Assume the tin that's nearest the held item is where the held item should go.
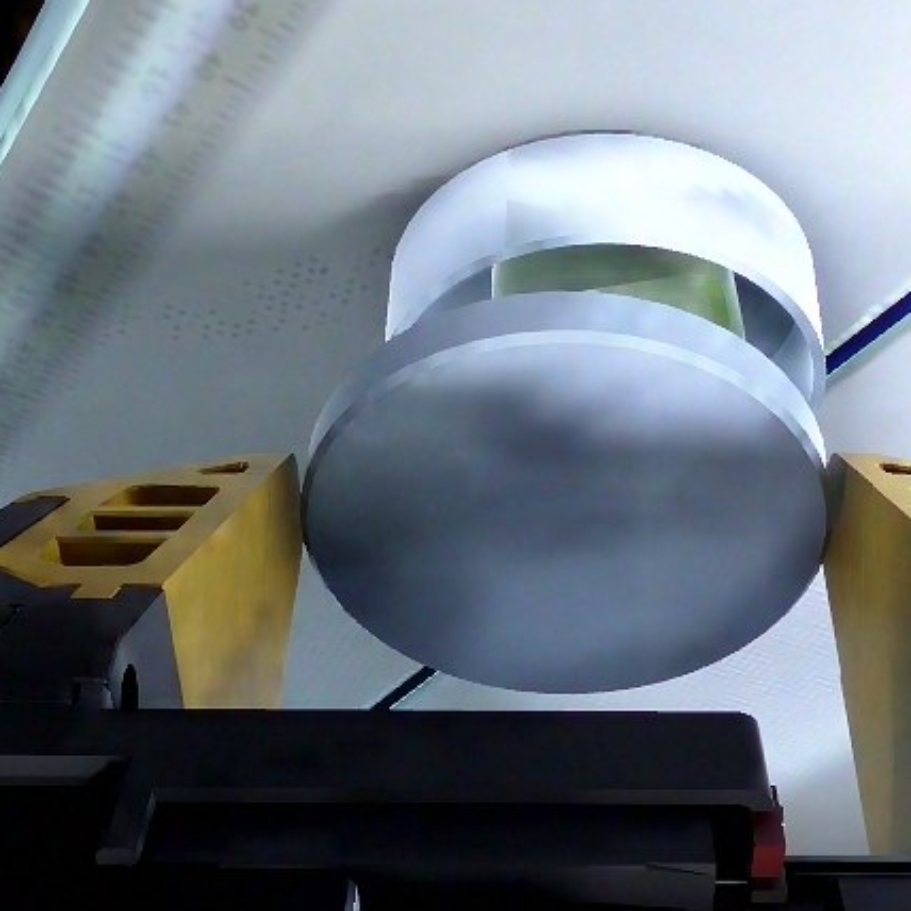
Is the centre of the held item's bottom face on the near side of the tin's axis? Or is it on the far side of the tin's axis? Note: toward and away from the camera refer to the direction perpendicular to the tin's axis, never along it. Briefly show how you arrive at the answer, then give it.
Leading end at (566, 495), tin at (603, 393)
Gap along the axis ≈ 24.9 mm
Pushed straight on, it lands at (567, 352)
Its miss has a component of 41.0 px to the near side
Scale that way ≈ 4.52 px/mm
Offset = 41.0 / 4.52 = 9.1 mm
Final answer: near side
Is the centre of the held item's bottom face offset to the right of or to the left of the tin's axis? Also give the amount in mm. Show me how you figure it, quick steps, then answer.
Leading end at (566, 495), tin at (603, 393)
Gap along the axis ≈ 24.9 mm
Pushed straight on, it lands at (567, 352)
Its miss has a component of 36.3 px left
Scale that way ≈ 6.95 px/mm
Offset = 36.3 / 6.95 = 5.2 mm
Final answer: left, 5.2 mm
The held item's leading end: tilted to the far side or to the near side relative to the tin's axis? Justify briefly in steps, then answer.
Leading end at (566, 495)
10 mm back along its center line: (566, 551)
If it were straight, that would be at (566, 558)
The difference has a component of 6.0 px to the near side
At about 4.33 px/mm, that's 6.0 / 4.33 = 1.4 mm
Its rear end leans asin(1.4 / 10) = 8° that way, so its leading end points to the far side
Final answer: far side
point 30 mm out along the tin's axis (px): (606, 565)
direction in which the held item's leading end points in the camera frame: [0.00, -0.73, 0.69]
